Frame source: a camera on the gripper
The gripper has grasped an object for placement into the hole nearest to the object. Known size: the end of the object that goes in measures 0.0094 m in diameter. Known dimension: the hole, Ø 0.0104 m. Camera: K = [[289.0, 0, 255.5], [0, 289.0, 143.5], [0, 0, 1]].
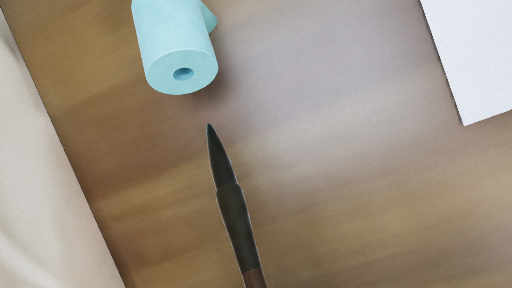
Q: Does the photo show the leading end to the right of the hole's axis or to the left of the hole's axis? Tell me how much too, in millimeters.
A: Right, 5.5 mm
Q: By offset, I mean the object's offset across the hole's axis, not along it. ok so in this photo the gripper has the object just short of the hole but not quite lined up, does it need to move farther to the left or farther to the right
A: farther to the left
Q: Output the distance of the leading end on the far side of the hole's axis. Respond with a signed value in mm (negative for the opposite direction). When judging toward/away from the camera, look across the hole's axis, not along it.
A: 9.2
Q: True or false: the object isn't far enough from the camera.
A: False
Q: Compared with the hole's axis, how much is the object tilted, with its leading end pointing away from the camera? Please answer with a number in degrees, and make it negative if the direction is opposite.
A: 13
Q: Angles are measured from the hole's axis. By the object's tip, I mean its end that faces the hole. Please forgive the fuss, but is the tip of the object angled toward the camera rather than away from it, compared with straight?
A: No
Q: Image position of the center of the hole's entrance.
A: [183, 74]
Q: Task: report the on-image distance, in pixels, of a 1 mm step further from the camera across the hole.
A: 1.2
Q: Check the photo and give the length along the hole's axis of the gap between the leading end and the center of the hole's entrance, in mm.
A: 25.8 mm
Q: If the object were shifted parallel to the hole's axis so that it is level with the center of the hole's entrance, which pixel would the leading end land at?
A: [196, 82]
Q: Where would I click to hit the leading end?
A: [208, 123]
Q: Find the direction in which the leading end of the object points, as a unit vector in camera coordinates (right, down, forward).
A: [-0.31, -0.78, 0.54]
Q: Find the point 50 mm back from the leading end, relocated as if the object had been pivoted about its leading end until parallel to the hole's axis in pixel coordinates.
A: [236, 221]
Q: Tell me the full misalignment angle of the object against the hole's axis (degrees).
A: 13°
